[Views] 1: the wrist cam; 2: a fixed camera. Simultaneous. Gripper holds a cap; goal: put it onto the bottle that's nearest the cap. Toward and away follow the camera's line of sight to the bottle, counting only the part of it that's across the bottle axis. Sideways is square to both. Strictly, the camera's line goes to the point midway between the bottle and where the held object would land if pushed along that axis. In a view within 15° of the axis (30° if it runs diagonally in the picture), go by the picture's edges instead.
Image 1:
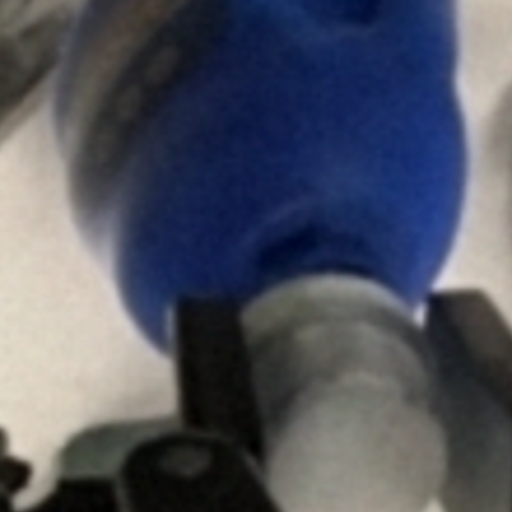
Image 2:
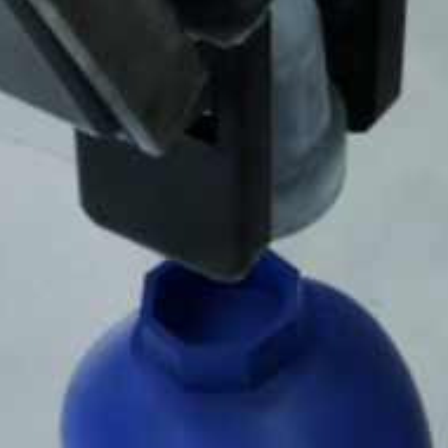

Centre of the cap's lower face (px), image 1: (322, 369)
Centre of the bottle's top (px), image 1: (324, 316)
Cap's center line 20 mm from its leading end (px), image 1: (352, 450)
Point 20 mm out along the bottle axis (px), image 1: (360, 398)
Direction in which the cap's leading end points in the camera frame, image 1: [-0.08, -0.40, 0.91]
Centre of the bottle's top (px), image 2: (219, 294)
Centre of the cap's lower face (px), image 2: (237, 173)
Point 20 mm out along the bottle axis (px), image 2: (197, 169)
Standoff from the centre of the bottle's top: 17.0 mm
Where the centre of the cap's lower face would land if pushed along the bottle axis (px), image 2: (254, 279)
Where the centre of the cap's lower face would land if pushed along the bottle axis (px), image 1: (294, 301)
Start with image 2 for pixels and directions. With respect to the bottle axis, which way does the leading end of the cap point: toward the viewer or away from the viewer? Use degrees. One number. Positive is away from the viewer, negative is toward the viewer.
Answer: 1.1
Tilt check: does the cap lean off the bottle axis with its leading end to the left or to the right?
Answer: Left
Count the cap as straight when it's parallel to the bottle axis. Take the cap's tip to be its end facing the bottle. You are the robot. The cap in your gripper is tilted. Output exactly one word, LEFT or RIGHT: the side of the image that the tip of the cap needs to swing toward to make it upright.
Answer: RIGHT
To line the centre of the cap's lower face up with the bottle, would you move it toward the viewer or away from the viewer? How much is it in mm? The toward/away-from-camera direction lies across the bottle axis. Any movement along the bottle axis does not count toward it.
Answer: Toward, 1.6 mm
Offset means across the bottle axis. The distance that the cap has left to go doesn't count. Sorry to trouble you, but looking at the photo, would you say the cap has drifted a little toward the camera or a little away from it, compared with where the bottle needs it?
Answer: away
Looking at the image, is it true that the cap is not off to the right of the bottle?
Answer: No
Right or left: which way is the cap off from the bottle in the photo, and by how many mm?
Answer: Right, 4.4 mm
